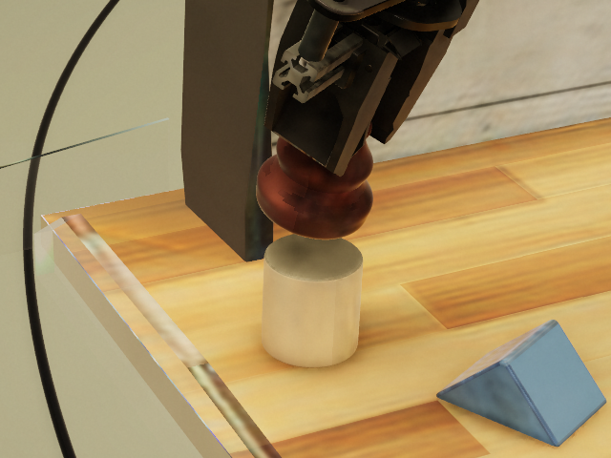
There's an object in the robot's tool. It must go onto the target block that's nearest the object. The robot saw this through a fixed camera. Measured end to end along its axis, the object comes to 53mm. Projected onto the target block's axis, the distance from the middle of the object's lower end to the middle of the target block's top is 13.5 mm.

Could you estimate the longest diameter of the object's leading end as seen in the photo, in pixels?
106 px

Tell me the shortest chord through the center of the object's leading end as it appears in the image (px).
59 px

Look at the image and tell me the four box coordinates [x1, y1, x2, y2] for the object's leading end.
[257, 180, 359, 243]

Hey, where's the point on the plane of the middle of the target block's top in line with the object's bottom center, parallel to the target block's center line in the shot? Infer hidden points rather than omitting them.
(306, 252)

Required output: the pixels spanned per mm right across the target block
3.5

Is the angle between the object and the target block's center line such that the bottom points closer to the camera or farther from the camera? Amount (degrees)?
Farther, 7°

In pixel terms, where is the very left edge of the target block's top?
(263, 252)

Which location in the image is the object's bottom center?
(308, 211)

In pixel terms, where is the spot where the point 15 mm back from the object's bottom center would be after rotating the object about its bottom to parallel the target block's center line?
(311, 164)

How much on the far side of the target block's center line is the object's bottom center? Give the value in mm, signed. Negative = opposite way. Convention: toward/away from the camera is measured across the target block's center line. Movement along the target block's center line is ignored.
+1.2

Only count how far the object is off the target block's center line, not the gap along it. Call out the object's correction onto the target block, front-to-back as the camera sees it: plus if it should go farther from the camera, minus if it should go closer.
-1.2 mm

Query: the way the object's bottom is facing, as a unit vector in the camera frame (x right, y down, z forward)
[-0.23, 0.79, 0.57]

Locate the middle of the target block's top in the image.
(313, 254)

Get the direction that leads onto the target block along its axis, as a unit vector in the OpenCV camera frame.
[-0.04, 0.88, 0.48]
